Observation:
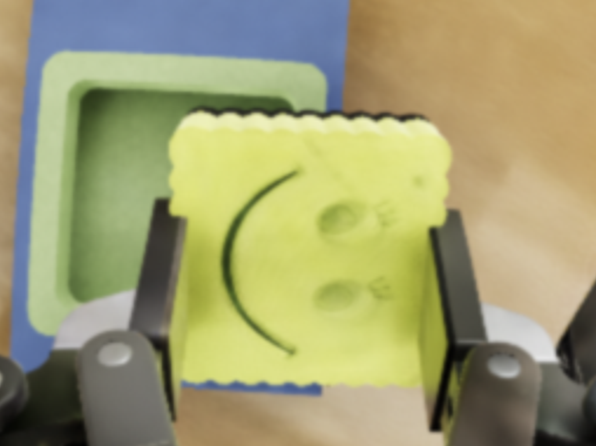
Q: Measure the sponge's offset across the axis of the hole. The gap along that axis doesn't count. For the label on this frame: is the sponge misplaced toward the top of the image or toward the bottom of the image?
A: Bottom
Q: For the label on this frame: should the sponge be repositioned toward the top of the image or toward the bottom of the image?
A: Top
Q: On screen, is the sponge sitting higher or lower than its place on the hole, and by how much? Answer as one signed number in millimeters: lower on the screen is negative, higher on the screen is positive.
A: -7 mm
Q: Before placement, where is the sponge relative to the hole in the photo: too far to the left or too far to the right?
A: It's too far to the right.
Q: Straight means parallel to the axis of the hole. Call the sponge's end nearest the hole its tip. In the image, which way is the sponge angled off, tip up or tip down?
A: Tip up
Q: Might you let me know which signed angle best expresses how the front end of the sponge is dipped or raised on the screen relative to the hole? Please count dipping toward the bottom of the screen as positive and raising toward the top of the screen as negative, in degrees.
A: -17°
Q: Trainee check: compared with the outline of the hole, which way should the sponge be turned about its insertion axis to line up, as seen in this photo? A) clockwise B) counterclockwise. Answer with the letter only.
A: A
